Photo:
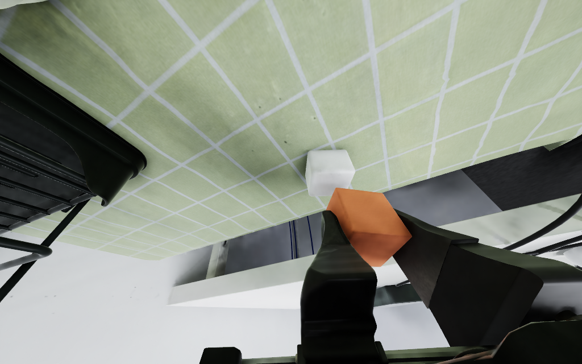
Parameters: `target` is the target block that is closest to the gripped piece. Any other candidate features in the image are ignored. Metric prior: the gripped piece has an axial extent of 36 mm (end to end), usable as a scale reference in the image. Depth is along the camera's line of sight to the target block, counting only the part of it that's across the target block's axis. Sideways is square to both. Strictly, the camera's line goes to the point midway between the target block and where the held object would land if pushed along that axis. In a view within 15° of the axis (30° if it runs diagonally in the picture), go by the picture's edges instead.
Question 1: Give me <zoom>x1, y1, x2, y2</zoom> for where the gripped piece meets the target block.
<zoom>260, 150, 390, 280</zoom>
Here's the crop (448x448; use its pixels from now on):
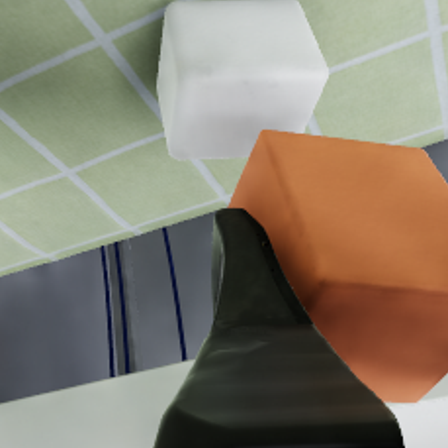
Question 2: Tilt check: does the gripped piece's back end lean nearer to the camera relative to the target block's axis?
yes
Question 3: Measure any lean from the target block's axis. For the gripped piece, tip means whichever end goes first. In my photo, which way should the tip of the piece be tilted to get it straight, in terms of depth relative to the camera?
Toward the camera
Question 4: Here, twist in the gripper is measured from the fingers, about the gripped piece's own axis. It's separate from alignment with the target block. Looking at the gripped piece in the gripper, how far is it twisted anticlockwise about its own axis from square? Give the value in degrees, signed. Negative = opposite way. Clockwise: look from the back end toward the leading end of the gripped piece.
-11.7
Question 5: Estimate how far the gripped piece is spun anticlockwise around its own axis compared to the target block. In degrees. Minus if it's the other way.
-9.7
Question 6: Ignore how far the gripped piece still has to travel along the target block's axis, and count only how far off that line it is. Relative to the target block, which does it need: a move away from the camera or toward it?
toward
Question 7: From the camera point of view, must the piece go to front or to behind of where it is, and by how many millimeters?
To front, 5.0 mm
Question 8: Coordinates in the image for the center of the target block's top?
[245, 123]
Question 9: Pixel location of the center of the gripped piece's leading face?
[310, 197]
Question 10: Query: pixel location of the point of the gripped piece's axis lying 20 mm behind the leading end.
[342, 274]
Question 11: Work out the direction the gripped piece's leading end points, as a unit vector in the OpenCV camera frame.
[-0.03, -0.62, 0.79]
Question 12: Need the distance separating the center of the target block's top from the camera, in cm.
14.2 cm
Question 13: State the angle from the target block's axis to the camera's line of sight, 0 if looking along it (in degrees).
54.0
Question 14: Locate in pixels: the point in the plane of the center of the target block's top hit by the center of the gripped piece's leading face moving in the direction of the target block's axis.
[285, 124]
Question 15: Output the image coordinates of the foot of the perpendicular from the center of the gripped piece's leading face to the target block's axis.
[266, 196]
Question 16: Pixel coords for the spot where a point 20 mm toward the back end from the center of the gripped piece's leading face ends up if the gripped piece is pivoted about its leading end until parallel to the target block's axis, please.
[340, 285]
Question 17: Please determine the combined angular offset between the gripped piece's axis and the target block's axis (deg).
12.3
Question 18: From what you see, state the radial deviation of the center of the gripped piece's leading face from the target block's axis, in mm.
10.1
